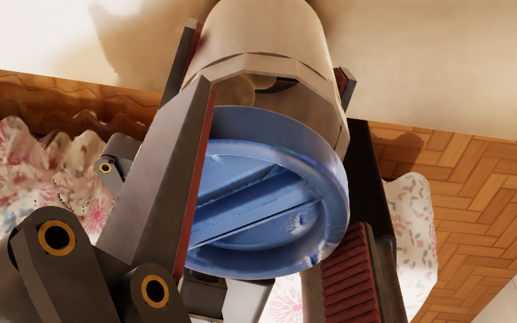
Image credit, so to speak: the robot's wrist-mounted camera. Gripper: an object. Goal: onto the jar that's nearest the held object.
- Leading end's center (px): (240, 188)
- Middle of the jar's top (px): (258, 147)
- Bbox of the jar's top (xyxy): [169, 69, 349, 207]
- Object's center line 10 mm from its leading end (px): (238, 207)
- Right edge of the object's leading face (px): (346, 198)
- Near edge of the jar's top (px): (264, 69)
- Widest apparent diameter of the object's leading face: 213 px
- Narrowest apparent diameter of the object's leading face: 142 px
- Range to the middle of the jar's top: 19.3 cm
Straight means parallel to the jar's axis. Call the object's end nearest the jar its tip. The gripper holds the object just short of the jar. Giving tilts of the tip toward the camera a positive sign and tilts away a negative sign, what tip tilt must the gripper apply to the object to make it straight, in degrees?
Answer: -2°
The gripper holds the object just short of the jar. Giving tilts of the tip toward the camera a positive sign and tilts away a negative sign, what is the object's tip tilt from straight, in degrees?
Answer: +2°
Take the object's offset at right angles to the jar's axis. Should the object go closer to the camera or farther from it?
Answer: Closer
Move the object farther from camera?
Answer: No
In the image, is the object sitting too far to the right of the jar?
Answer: No
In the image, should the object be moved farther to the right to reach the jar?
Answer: Yes
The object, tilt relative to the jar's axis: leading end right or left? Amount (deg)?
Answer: 2° right
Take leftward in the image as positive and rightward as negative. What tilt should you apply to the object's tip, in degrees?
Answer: 2°
